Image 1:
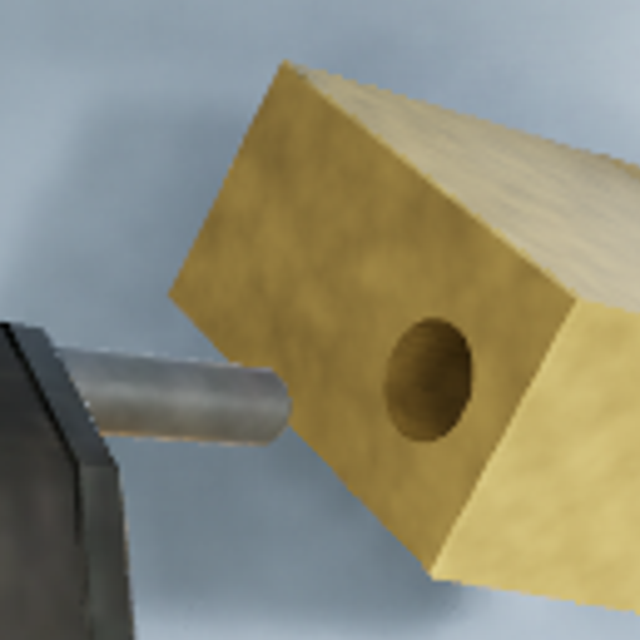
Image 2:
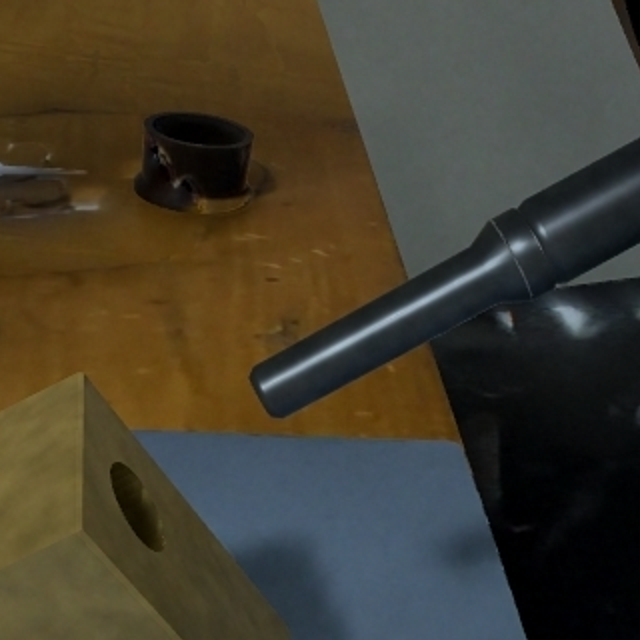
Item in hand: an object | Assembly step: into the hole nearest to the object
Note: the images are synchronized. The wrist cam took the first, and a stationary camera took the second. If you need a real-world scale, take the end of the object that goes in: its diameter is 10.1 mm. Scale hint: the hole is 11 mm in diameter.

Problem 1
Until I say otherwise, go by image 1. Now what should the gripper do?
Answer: Tilt the object's rear end 5° toward the top of the picture and 4° toward the viewer, pivoting on its leading end. Shift the object 5.1 mm toward the top of the picture and 1.0 mm away from the viewer. Then push it straight in.
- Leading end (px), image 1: [272, 407]
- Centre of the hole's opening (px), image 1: [428, 380]
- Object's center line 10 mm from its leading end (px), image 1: [171, 398]
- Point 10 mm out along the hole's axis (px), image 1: [341, 360]
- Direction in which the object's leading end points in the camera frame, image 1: [0.90, 0.14, 0.41]
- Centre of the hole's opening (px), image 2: [138, 506]
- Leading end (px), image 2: [260, 397]
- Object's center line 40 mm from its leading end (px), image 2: [580, 222]
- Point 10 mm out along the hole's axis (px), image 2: [218, 467]
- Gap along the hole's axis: 17.2 mm
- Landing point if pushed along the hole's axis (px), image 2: [122, 465]
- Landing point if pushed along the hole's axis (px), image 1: [424, 439]
